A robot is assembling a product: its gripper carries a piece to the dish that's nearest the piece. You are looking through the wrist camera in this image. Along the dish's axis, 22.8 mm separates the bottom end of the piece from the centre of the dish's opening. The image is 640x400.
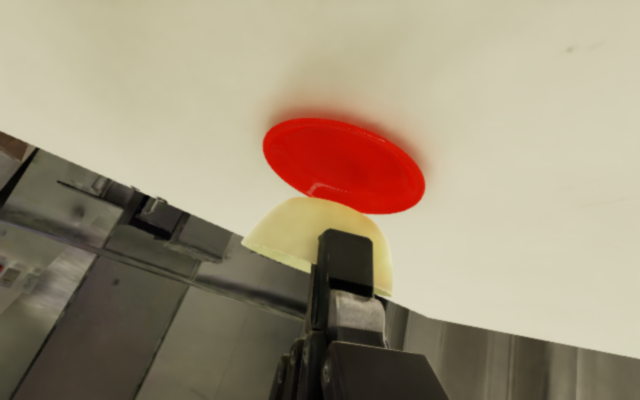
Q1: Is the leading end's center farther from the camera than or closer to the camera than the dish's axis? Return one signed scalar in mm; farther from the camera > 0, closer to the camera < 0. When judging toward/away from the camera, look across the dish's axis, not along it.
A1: -3.8

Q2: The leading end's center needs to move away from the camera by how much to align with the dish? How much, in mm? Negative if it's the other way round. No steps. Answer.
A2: 3.8

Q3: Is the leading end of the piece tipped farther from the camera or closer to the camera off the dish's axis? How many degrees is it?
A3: 5 degrees closer

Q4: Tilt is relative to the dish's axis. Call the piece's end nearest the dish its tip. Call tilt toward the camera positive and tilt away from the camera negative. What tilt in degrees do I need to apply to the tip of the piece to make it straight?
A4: -5°

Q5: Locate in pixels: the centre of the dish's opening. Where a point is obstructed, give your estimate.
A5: (338, 175)

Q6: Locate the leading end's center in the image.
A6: (336, 210)

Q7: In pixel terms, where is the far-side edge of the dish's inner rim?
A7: (330, 201)

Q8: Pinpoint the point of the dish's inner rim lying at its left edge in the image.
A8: (268, 152)

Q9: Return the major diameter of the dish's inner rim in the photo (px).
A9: 151

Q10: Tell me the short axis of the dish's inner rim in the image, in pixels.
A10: 71

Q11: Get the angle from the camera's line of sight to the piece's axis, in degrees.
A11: 74

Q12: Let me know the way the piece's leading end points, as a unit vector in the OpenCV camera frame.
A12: [0.32, -0.90, 0.28]

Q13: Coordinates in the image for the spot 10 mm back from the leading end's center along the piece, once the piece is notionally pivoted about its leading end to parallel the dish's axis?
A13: (330, 226)

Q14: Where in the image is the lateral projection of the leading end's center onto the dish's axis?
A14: (327, 209)

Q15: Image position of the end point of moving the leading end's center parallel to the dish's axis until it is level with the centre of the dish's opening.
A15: (347, 175)

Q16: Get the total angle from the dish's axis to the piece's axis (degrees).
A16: 5
